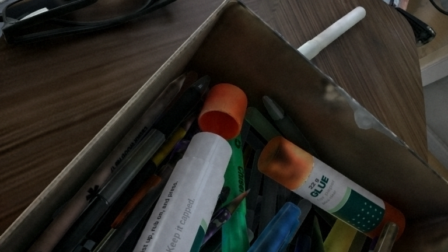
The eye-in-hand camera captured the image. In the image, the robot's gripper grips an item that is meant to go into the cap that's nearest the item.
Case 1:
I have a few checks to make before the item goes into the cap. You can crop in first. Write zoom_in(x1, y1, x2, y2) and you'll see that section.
zoom_in(90, 2, 340, 252)
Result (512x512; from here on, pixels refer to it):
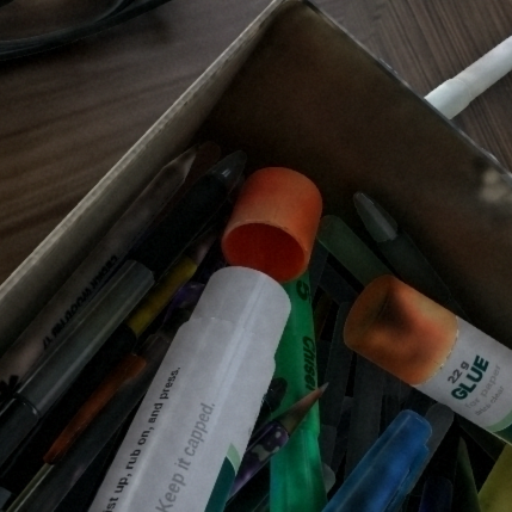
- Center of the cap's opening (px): (264, 253)
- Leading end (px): (249, 297)
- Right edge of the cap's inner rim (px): (303, 266)
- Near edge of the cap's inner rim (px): (273, 225)
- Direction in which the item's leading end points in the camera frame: [0.29, -0.68, 0.67]
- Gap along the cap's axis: 22.1 mm
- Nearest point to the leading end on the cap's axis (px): (245, 309)
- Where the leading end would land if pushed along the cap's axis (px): (267, 241)

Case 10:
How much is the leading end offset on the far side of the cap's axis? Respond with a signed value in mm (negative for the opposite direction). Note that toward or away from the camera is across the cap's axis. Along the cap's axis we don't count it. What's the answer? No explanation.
-5.4

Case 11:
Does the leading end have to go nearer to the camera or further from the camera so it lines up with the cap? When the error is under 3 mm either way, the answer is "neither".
Further

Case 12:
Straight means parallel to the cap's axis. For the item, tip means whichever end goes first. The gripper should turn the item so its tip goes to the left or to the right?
So the tip goes to the left.

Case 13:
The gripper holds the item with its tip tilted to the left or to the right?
The tip is tilted to the right.
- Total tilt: 4°
